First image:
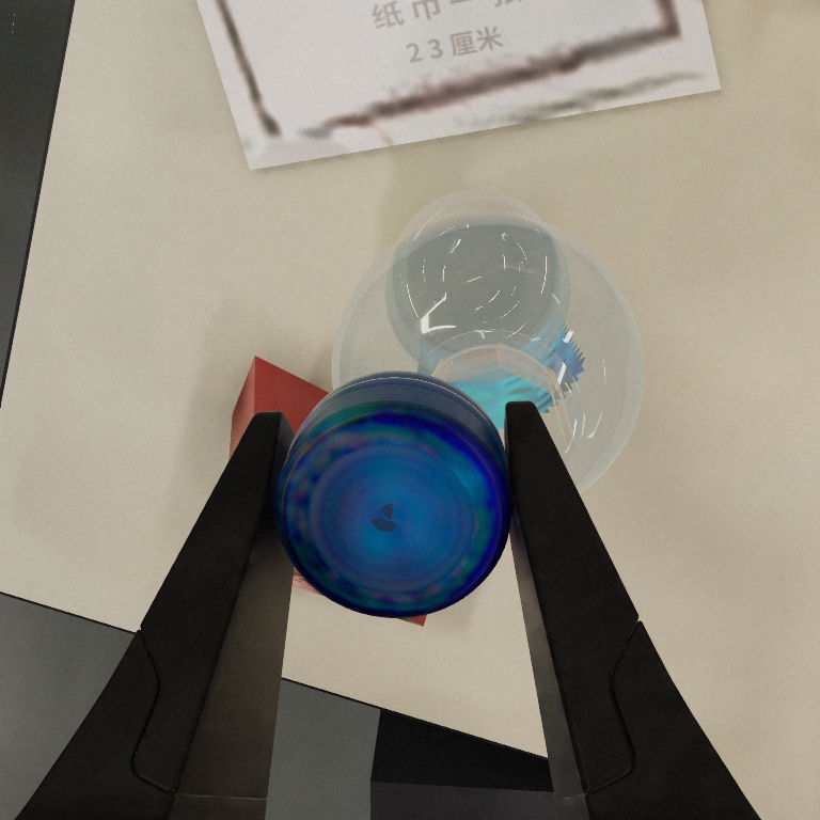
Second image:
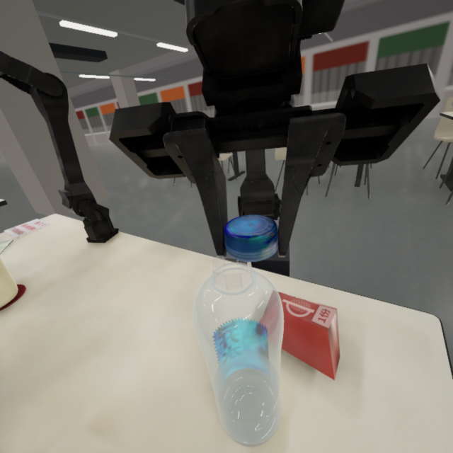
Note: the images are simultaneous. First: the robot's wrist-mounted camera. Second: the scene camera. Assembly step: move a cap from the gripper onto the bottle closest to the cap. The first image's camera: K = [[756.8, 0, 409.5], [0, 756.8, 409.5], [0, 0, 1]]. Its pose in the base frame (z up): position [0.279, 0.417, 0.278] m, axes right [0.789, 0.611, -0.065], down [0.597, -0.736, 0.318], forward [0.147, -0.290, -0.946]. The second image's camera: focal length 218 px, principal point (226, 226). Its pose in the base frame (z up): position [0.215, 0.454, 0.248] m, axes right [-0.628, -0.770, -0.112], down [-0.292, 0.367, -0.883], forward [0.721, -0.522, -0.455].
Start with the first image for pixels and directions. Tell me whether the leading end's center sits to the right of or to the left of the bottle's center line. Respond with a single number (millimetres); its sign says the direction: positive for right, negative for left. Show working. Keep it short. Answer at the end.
Leading end at (399, 472), bottle at (493, 440)
Gap along the axis ≈ 12.3 mm
Pushed straight on, it lands at (405, 443)
Its miss has a component of 88.2 px left
Scale that way ≈ 6.06 px/mm
Offset = 88.2 / 6.06 = 14.6 mm
Answer: -14.6
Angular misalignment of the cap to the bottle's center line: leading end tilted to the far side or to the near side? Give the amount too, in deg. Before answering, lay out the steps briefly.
Leading end at (399, 472)
10 mm back along its center line: (394, 502)
If it were straight, that would be at (393, 501)
The difference has a component of 0.5 px to the far side
At about 6.57 px/mm, that's 0.5 / 6.57 = 0.1 mm
Its back end leans asin(0.1 / 10) = 1° that way, so its leading end points to the near side
Answer: 1° to the near side
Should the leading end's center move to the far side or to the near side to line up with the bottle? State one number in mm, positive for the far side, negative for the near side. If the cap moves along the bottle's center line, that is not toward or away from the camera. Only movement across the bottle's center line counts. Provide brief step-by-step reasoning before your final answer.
The first image: leading end at (399, 472), bottle at (493, 440)
The second image: leading end at (251, 246), bottle at (230, 262)
Let g be the gap along the axis, d the offset away from the first image's camera, and s the offset to the right in the first image
s ≈ -14.5 mm
In the first image it looks 3.3 mm out along the axis: 0.36 g + 0.92 d + 0.15 s = 3.3
In the second image it looks 7.9 mm out along the axis: 0.8 g + 0.57 d + 0.18 s = 7.9
Solving: g = 12.3 mm, d = 1.1 mm
Answer: -1.1
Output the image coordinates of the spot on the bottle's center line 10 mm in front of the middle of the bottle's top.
(496, 464)
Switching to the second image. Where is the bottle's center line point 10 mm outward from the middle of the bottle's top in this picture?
(229, 249)
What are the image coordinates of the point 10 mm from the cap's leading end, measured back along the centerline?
(250, 232)
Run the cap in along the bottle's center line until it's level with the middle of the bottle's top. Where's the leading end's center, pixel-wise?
(252, 262)
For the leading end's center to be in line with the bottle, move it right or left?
Left
